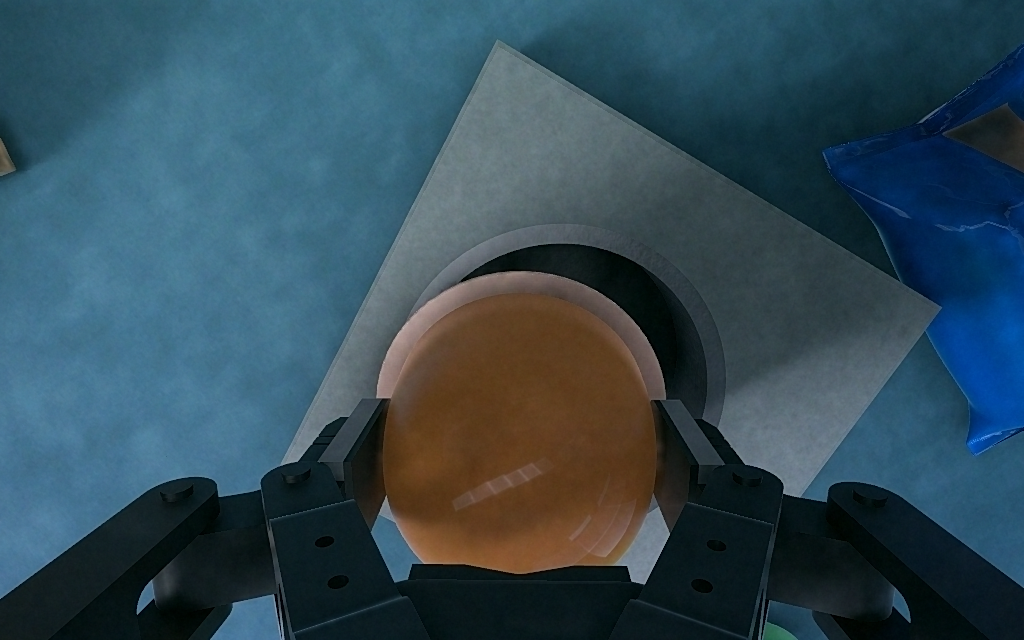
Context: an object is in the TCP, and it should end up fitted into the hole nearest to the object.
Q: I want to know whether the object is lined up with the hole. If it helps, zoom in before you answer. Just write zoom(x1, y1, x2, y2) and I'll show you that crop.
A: zoom(180, 20, 800, 640)
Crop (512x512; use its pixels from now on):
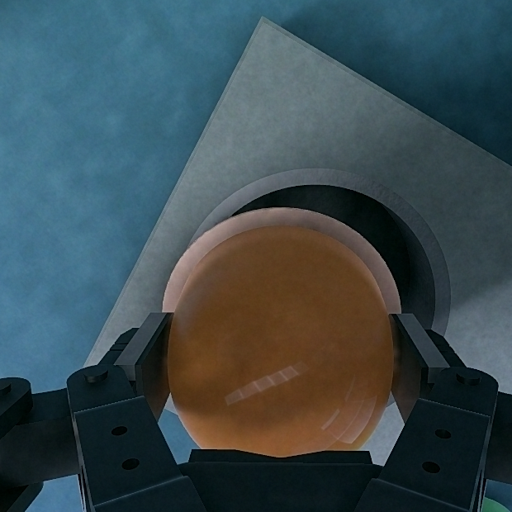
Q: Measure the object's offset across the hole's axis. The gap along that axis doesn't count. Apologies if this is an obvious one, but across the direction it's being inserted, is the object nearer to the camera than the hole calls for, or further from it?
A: further
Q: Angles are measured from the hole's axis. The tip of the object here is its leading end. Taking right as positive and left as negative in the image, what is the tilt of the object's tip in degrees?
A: 2°
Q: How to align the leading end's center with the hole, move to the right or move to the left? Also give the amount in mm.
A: 11 mm right
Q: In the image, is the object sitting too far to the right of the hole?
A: No
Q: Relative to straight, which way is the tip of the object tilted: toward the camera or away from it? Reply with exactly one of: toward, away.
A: toward
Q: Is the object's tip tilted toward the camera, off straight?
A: Yes.
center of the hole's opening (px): (312, 307)
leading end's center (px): (281, 322)
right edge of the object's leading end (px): (400, 311)
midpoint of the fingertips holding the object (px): (281, 343)
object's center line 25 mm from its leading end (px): (279, 361)
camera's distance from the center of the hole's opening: 17.1 cm
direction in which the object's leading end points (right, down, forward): [0.03, -0.31, 0.95]
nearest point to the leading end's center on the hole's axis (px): (313, 312)
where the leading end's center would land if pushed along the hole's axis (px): (280, 317)
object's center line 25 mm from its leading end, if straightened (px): (281, 355)
